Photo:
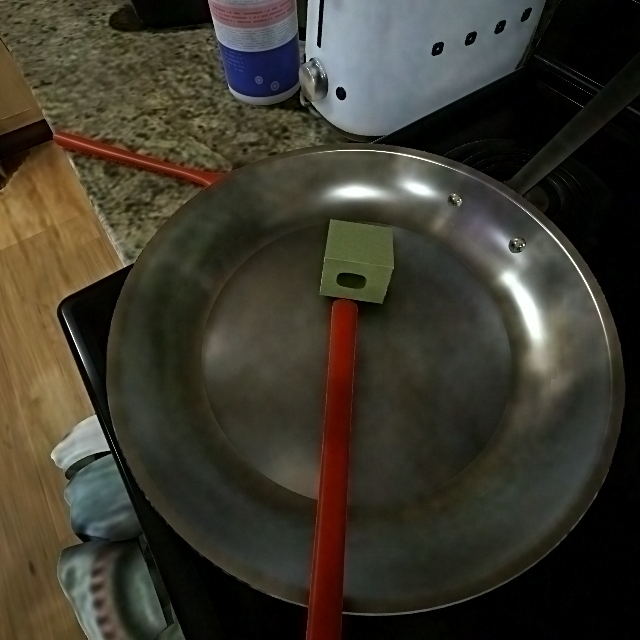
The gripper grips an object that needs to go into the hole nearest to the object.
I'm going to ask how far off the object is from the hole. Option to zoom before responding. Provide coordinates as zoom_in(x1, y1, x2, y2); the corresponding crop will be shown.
zoom_in(290, 260, 400, 370)
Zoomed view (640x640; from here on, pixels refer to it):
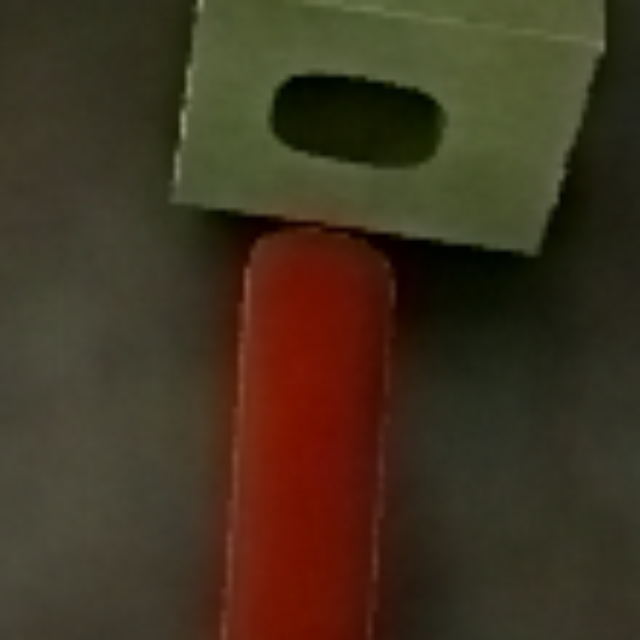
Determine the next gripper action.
Swing the object's tail end 4.4 deg toward the viewer, pivoting on its leading end. Move the object 3.1 mm to the right. Then slide it straight in.
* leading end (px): [321, 241]
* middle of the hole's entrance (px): [357, 121]
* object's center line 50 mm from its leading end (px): [296, 620]
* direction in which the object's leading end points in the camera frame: [0.09, -0.78, 0.62]
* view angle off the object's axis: 48.3 deg
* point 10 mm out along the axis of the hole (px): [353, 177]
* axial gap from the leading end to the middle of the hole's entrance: 20.6 mm
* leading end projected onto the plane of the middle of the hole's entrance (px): [331, 122]
